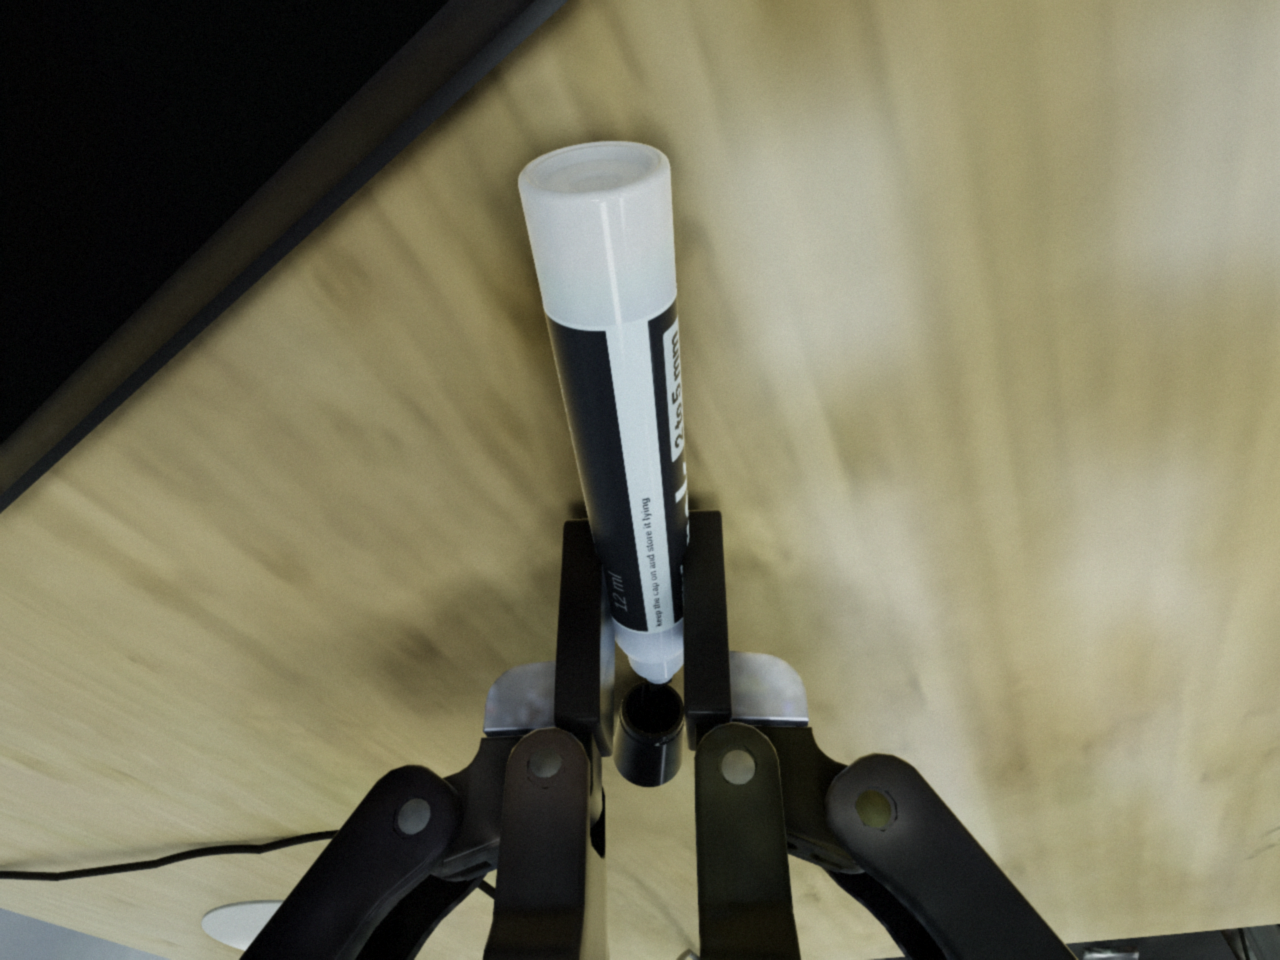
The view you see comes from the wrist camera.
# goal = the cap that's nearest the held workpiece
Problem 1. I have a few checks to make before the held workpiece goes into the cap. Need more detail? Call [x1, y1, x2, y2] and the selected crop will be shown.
[530, 590, 720, 780]
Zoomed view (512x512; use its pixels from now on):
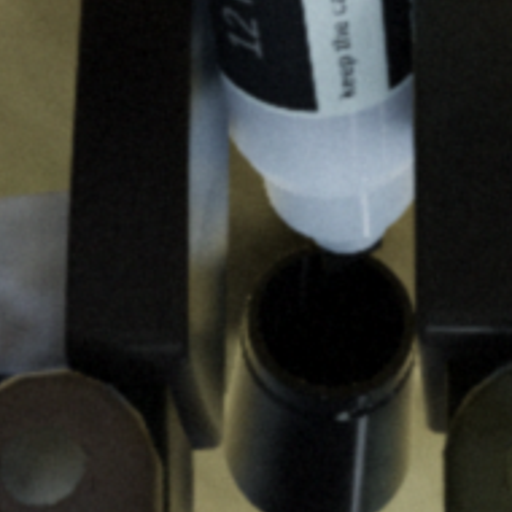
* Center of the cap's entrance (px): (331, 317)
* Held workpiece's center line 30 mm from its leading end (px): (312, 41)
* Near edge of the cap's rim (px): (323, 386)
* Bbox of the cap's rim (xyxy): [258, 252, 403, 386]
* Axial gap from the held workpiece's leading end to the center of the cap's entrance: 14.5 mm
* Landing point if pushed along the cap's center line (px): (332, 350)
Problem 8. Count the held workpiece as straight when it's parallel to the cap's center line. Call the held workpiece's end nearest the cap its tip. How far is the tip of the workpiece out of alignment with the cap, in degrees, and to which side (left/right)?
8 degrees, right
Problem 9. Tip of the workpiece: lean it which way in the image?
Left
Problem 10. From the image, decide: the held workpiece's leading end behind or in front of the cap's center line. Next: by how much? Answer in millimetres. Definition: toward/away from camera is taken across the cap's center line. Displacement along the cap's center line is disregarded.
In front, 3.1 mm
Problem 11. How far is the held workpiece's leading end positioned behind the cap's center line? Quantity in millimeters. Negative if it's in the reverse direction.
-3.1
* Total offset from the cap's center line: 3.1 mm
